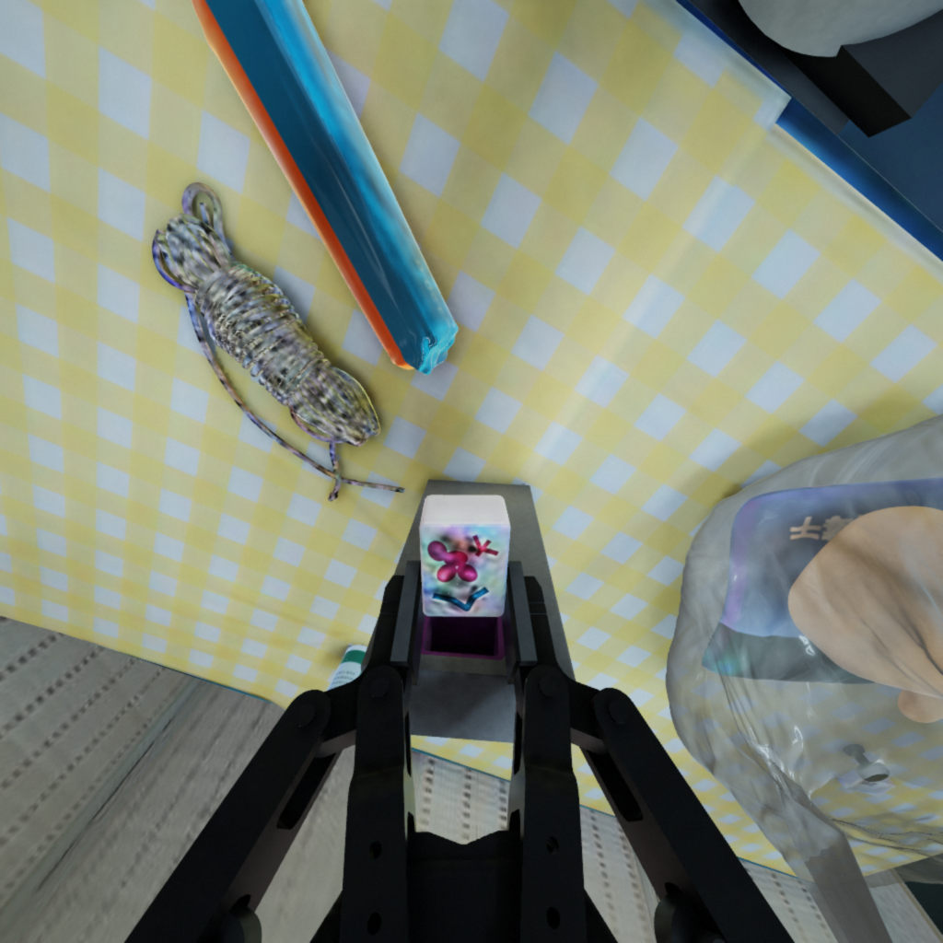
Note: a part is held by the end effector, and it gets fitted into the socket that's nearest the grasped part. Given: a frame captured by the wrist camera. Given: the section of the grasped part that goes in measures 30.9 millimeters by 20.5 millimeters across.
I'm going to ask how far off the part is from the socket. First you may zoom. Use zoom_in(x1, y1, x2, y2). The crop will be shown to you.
zoom_in(350, 430, 610, 690)
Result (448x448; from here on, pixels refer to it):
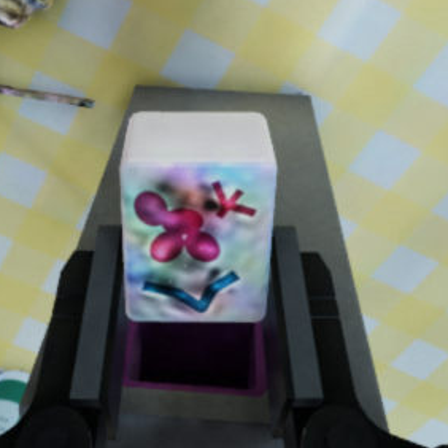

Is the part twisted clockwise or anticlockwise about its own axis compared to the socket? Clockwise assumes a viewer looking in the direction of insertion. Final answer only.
anticlockwise

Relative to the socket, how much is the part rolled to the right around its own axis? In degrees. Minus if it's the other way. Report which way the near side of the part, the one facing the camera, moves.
4

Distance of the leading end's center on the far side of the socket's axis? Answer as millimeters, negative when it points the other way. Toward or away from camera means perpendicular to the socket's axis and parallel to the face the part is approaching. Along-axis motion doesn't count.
-3.6

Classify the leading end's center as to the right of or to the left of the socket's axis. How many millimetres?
0.3 mm left

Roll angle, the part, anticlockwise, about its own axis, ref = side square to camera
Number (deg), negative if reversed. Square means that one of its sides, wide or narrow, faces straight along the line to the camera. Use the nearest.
2
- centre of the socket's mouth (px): (194, 346)
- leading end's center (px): (195, 289)
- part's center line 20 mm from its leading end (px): (198, 222)
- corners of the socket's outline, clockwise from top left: (139, 309), (254, 317), (256, 390), (126, 380)
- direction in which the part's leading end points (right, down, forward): [-0.04, 0.90, 0.43]
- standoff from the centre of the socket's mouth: 24.3 mm
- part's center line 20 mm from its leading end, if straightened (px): (198, 222)
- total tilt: 0°
